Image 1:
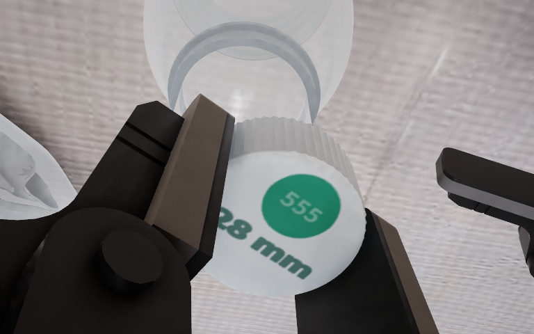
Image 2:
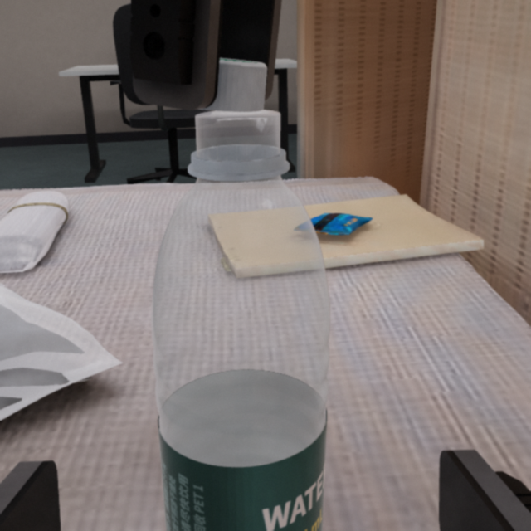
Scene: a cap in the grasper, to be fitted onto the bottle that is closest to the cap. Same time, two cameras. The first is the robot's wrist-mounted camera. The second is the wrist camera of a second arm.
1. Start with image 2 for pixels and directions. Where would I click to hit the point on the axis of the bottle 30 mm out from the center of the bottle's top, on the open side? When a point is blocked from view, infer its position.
(233, 8)

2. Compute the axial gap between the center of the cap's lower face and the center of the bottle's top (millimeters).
4 mm

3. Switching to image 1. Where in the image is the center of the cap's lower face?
(272, 190)

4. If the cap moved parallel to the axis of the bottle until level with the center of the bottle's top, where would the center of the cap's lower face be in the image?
(272, 177)

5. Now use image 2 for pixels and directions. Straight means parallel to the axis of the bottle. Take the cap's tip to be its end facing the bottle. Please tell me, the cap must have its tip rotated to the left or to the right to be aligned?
To the right.

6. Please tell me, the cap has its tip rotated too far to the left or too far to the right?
Too far to the left.

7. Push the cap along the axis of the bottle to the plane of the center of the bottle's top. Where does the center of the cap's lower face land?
(211, 118)

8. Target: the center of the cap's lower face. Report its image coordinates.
(210, 105)

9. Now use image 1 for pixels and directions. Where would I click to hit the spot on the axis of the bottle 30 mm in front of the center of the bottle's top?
(228, 268)

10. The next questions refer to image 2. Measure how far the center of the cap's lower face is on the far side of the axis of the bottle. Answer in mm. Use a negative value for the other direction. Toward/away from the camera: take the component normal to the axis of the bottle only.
-7

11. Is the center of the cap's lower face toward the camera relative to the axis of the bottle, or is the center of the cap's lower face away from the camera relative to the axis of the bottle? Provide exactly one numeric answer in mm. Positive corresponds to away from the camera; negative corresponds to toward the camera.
-7

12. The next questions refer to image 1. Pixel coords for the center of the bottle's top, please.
(241, 139)

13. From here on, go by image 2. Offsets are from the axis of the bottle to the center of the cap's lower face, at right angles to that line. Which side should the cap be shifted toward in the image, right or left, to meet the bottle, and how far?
Right, 8 mm

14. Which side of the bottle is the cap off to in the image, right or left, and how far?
Left, 8 mm

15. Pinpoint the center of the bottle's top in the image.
(237, 114)

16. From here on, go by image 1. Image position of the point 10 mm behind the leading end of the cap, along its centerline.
(272, 223)
